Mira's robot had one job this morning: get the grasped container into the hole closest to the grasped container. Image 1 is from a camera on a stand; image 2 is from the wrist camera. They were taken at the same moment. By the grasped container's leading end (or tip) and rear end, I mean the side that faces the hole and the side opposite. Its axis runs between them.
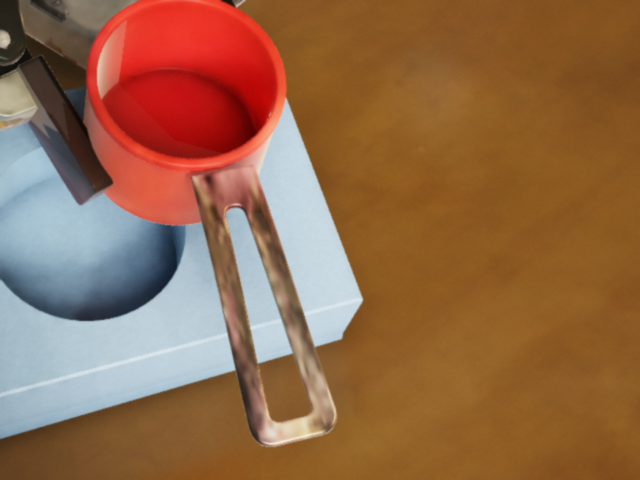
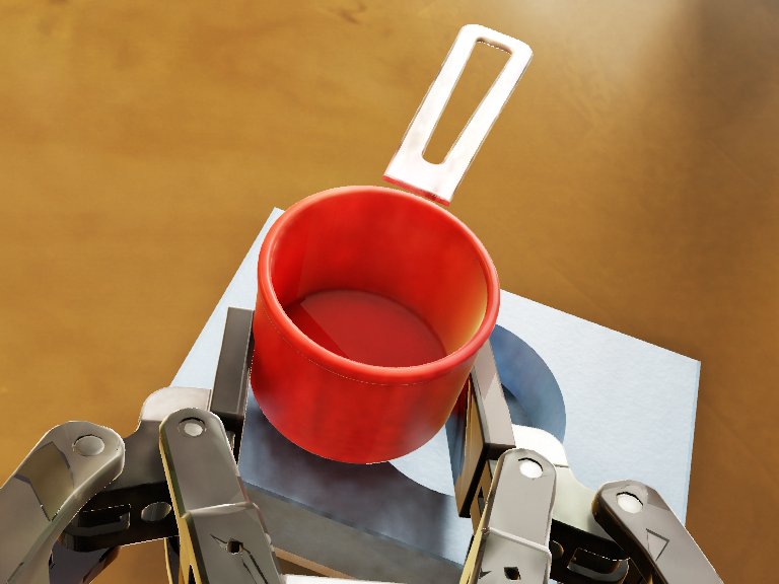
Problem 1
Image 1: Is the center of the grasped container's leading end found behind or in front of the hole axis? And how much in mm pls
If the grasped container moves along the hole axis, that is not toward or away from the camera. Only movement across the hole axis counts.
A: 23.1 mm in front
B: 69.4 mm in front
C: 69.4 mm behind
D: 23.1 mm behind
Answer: D

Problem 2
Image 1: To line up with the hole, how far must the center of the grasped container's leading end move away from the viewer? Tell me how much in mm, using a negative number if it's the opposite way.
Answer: -23.1

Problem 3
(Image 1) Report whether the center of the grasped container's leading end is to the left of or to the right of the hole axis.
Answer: Right

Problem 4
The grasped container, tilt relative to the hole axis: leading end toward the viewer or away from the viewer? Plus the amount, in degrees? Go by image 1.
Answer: Away, 1°

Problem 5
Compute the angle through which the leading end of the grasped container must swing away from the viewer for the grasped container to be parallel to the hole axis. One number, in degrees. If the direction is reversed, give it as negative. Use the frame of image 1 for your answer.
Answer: -1

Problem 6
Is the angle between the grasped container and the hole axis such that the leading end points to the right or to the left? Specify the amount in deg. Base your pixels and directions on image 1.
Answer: 0°
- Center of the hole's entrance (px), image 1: (86, 227)
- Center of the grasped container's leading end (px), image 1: (173, 143)
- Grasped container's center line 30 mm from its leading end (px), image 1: (185, 89)
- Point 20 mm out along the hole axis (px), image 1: (90, 195)
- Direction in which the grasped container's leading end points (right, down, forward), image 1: [-0.19, 0.40, 0.90]
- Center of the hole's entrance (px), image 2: (462, 398)
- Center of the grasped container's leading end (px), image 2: (354, 369)
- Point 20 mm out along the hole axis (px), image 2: (483, 354)
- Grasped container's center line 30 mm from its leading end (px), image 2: (376, 291)
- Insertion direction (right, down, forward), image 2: [-0.18, 0.61, 0.77]
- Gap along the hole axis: 13.6 mm
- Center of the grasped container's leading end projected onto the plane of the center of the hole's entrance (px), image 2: (346, 399)
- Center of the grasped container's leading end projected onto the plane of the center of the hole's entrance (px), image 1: (168, 166)
